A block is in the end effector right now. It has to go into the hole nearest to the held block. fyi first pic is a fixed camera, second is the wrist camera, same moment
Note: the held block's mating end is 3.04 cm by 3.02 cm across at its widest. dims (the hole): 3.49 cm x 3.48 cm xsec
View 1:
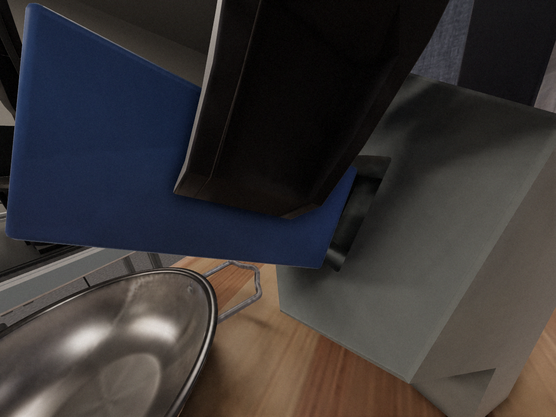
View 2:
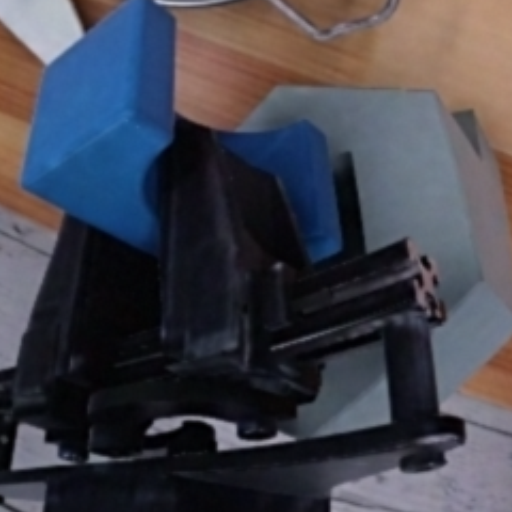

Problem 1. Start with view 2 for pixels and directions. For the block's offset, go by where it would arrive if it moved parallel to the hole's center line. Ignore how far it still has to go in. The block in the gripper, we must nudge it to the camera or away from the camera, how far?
To the camera, 2.8 mm.
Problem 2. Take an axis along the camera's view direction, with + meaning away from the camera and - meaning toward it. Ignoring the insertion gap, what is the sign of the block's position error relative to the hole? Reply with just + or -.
+
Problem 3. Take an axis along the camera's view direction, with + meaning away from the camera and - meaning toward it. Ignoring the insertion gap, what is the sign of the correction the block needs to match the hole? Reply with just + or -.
-
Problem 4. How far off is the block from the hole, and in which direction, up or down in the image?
2.8 mm up
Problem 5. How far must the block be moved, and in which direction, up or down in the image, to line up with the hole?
2.8 mm down
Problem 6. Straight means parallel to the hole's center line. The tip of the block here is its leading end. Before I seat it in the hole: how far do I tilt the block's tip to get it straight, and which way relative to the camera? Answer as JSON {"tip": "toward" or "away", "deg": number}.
{"tip": "away", "deg": 5}
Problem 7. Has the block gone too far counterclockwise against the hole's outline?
Yes
